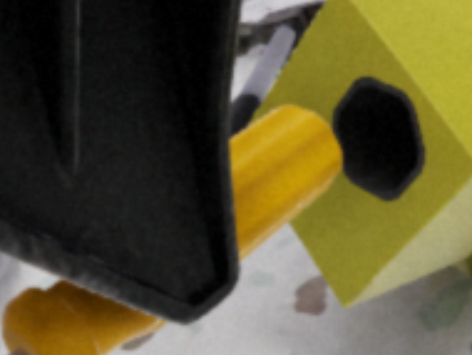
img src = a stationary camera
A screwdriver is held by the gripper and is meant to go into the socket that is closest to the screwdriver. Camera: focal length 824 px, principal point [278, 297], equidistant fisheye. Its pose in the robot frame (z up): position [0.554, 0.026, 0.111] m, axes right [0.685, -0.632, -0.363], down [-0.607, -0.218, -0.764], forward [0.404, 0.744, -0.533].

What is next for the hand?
Tilt the screwdriver's tail end 18° up in the image and 3° away from the camera, pivoting on its leading end. Shift the screwdriver 2.0 mm down in the image. Then guide it straight in.

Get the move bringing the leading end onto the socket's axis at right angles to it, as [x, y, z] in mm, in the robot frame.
[-0.7, -0.9, -1.7]

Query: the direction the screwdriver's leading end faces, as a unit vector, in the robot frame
[0.99, 0.15, -0.09]

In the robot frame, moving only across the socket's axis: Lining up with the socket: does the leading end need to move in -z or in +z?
-z

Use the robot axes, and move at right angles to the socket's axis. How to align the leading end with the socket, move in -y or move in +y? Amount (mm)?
0.9 mm -y

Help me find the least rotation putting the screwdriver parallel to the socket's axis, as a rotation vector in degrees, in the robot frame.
[-3, 17, -6]
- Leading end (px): [308, 143]
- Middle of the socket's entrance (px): [376, 138]
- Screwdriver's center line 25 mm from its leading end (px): [221, 209]
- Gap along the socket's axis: 17.7 mm
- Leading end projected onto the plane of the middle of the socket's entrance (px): [372, 129]
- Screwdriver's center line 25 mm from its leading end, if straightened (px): [200, 168]
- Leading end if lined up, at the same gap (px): [312, 153]
